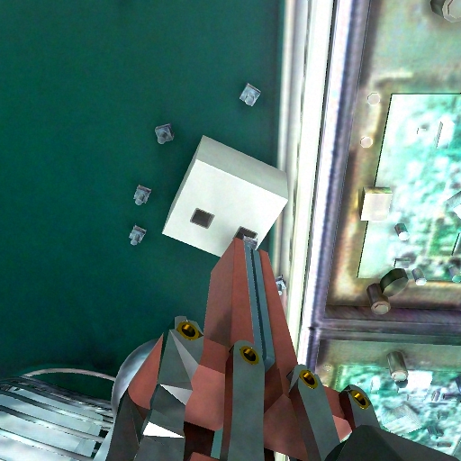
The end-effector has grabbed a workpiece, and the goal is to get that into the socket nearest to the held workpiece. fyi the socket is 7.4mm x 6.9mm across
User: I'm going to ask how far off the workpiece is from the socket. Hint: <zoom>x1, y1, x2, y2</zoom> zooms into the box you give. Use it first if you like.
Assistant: <zoom>200, 180, 300, 280</zoom>
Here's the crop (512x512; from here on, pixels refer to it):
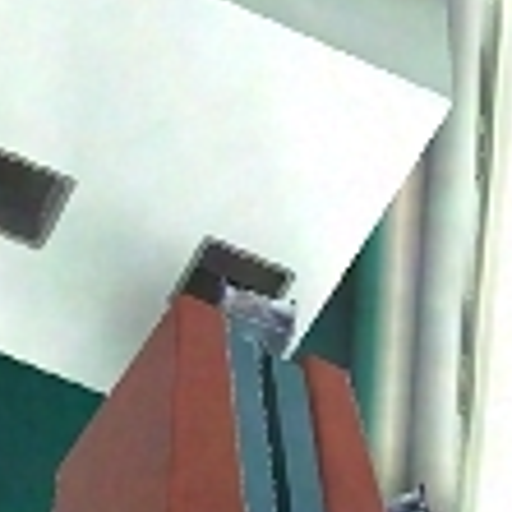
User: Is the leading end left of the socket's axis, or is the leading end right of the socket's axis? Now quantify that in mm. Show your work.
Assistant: Leading end at (248, 309), socket at (231, 288)
Gap along the axis ≈ 3.3 mm
Pushed straight in, it lands at (250, 286)
Its miss has a component of 18.4 px right
Scale that way ≈ 11.8 px/mm
Offset = 18.4 / 11.8 = 1.6 mm
Answer: 1.6 mm right
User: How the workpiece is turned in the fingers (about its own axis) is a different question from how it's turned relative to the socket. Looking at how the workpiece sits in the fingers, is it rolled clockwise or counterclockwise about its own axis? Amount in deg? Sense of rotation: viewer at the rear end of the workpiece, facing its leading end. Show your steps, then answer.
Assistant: Across its leading end, its midline runs from (212, 297) to (284, 321)
Square in the fingers, that would run from (215, 292) to (281, 326)
So it's rolled about 11° counterclockwise
Answer: 11° counterclockwise
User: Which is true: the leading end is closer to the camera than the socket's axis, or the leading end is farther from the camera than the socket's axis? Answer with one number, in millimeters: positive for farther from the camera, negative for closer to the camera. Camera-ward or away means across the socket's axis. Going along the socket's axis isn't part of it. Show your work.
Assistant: Leading end at (248, 309), socket at (231, 288)
Gap along the axis ≈ 3.3 mm
Pushed straight in, it lands at (250, 286)
Its miss has a component of 3.1 px closer to the camera
Scale that way ≈ 9.53 px/mm
Offset = 3.1 / 9.53 = 0.3 mm
Answer: -0.3
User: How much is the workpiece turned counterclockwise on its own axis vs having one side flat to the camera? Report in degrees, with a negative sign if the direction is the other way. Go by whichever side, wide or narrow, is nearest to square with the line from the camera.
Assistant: -18
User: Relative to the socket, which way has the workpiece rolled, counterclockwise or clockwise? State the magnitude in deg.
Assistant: 5° counterclockwise
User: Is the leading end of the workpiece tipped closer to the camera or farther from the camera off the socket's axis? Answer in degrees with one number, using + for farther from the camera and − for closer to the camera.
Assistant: -3
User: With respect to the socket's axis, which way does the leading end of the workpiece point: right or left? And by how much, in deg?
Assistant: 0°
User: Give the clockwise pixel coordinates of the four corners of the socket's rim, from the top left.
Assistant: (209, 242), (288, 275), (252, 333), (174, 301)
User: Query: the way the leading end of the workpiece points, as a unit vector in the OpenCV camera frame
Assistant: [0.08, -0.62, 0.78]
